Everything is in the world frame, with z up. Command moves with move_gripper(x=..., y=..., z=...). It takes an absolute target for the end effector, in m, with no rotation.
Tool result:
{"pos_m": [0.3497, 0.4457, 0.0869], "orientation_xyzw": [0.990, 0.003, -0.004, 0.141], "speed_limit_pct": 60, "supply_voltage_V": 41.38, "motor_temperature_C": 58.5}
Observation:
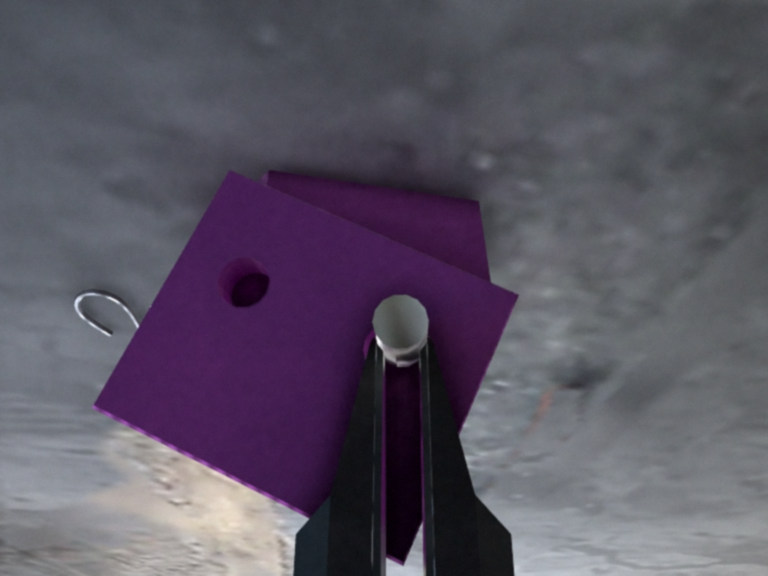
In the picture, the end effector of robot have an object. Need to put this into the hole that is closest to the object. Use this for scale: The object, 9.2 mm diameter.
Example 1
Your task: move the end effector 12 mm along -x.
move_gripper(x=0.3377, y=0.4457, z=0.0869)
